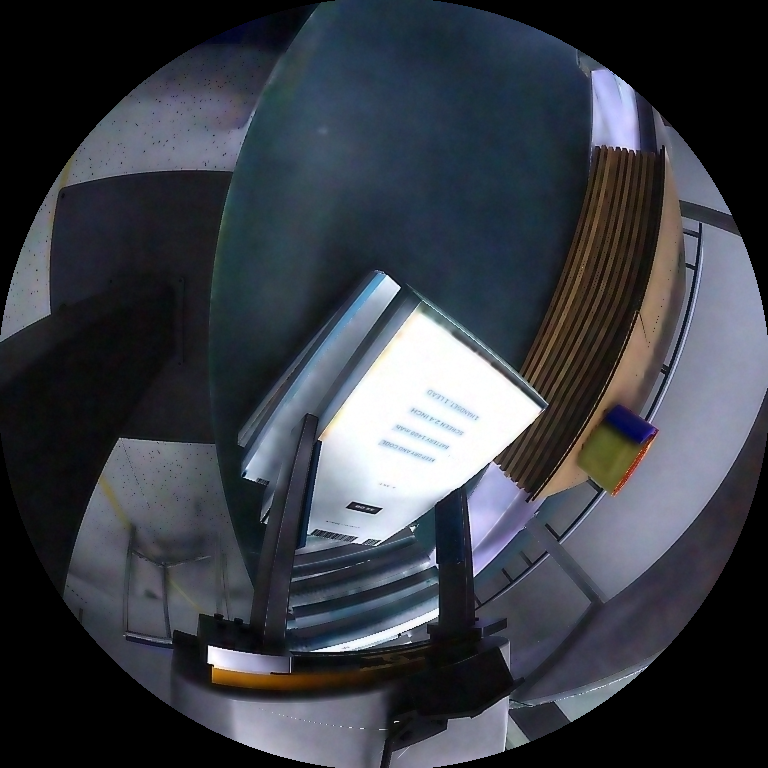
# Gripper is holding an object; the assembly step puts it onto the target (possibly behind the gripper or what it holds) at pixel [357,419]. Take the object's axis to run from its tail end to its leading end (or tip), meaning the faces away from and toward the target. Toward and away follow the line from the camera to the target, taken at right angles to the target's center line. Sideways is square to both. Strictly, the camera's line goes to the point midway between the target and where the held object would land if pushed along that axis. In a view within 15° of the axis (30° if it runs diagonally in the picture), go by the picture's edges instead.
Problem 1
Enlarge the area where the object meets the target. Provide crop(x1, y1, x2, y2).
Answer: crop(100, 200, 560, 660)
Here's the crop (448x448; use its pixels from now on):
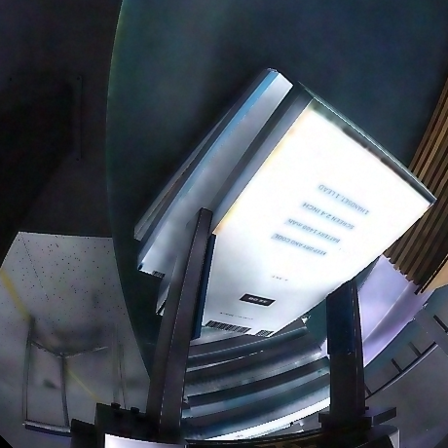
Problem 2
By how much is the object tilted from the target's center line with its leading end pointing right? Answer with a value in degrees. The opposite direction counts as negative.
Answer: +14.5
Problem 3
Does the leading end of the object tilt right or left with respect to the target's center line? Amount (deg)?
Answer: right, 14.5°
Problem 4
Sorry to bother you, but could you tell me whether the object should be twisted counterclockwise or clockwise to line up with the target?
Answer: Clockwise
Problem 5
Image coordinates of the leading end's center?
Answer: [275, 239]
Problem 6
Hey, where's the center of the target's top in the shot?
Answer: [250, 213]
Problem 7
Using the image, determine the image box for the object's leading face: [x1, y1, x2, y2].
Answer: [159, 80, 413, 310]
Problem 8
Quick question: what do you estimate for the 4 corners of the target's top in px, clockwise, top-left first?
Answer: [279, 71], [361, 155], [235, 298], [136, 269]
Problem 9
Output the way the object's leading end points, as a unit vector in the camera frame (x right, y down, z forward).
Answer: [-0.15, -0.56, 0.82]
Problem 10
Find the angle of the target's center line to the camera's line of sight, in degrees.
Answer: 39.7°
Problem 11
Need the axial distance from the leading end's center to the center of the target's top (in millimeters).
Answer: 27.7 mm
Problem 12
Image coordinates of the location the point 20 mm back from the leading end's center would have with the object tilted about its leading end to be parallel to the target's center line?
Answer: [289, 263]
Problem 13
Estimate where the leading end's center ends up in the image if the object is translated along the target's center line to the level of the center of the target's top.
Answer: [259, 212]
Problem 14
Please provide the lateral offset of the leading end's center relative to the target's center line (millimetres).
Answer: 5.7 mm
